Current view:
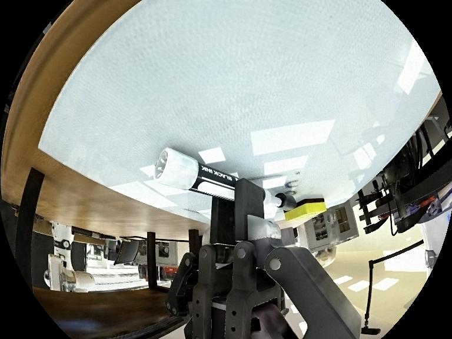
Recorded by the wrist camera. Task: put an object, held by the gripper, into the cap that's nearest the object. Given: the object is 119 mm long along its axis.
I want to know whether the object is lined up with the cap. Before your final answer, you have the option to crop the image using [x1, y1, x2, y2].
[230, 150, 330, 250]
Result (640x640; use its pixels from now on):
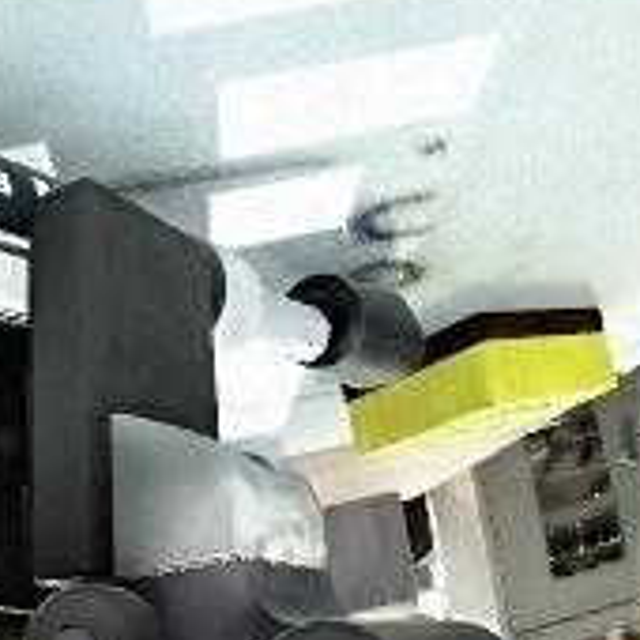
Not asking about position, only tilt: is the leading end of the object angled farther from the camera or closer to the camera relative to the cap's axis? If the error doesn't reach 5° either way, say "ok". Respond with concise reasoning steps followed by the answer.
Leading end at [304, 334]
50 mm back along its center line: [115, 277]
If it were straight, that would be at [120, 278]
The difference has a component of 4.8 px farther from the camera
At about 6.68 px/mm, that's 4.8 / 6.68 = 0.7 mm
Its rear end leans asin(0.7 / 50) = 1° that way, so its leading end points closer to the camera
Answer: ok
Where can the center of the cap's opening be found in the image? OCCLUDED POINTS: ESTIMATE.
[319, 320]
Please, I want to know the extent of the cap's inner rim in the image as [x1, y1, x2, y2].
[291, 289, 347, 352]
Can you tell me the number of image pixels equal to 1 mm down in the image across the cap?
6.3
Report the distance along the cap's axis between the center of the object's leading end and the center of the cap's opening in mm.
3.0 mm
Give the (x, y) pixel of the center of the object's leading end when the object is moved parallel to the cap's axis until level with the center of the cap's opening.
[312, 336]
